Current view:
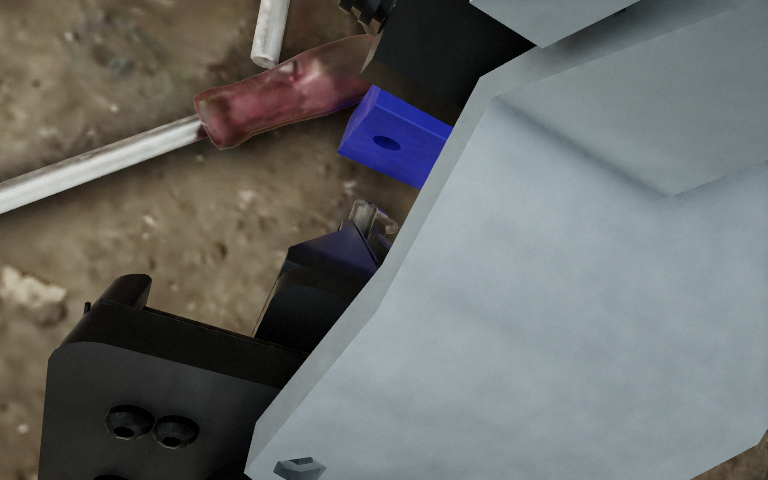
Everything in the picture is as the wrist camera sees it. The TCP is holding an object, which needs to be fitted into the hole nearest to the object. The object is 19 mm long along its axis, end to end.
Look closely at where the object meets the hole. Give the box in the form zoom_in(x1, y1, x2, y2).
zoom_in(310, 110, 460, 260)
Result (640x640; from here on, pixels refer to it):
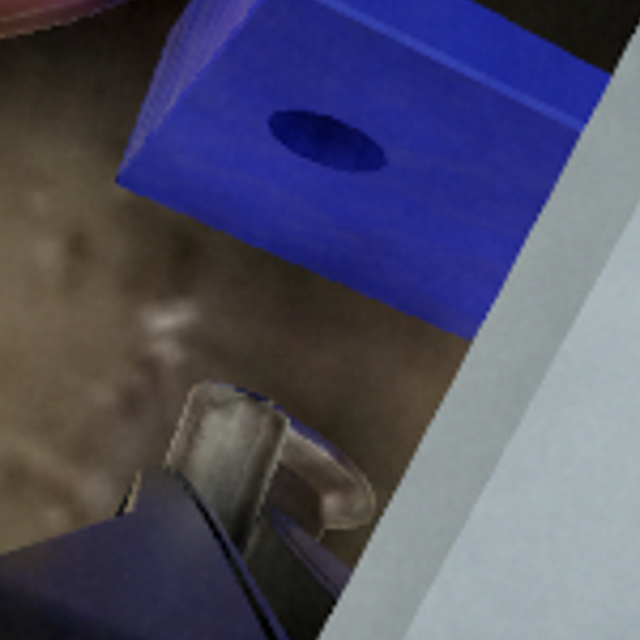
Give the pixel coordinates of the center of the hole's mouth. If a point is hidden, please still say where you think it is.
x=326, y=142
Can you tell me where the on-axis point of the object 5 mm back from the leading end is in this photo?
x=226, y=448
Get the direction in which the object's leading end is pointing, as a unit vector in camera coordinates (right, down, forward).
[0.32, -0.93, 0.16]
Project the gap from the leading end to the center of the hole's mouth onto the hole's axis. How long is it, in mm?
24.5 mm
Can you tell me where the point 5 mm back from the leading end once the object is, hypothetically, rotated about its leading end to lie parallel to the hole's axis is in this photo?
x=226, y=448
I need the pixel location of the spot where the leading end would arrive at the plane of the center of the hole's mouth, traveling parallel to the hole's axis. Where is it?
x=324, y=169
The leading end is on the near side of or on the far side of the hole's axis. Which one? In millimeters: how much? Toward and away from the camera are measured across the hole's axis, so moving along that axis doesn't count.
6.6 mm to the far side
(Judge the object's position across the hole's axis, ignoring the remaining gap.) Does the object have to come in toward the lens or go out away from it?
in
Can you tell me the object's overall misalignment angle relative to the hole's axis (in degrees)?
1
